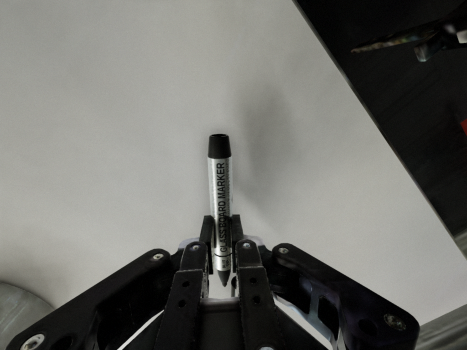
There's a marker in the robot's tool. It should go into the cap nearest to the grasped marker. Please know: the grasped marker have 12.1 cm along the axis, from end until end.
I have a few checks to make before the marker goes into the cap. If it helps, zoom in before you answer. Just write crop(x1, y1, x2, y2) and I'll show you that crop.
crop(160, 250, 260, 350)
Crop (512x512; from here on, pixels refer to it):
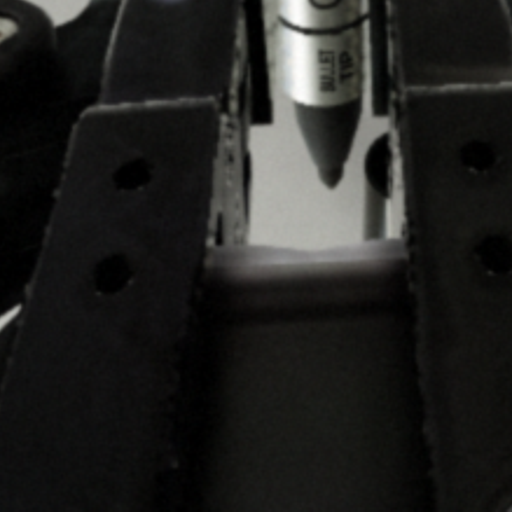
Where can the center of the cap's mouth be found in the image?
(407, 164)
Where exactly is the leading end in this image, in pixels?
(331, 186)
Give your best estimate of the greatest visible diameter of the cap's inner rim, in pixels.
75 px
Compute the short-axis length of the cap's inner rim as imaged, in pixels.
65 px
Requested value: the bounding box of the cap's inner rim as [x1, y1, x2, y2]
[369, 132, 445, 197]
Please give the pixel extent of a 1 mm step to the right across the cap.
5.6
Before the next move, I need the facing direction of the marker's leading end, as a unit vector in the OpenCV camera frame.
[0.01, 0.94, 0.35]
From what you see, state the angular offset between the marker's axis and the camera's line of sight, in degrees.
42°
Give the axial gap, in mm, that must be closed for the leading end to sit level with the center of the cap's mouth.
18 mm
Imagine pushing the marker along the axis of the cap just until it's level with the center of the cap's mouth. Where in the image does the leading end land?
(334, 263)
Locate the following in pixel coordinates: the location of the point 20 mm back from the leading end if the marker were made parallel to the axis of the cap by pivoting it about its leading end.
(326, 91)
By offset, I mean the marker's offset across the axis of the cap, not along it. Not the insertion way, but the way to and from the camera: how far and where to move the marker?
18 mm farther from the camera
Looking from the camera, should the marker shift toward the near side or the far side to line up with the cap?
Far side
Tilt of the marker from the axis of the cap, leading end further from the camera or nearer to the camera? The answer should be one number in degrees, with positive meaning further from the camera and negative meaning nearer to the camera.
-3
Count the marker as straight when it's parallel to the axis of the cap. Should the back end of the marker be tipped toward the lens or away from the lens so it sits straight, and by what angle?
Toward the lens, 3°
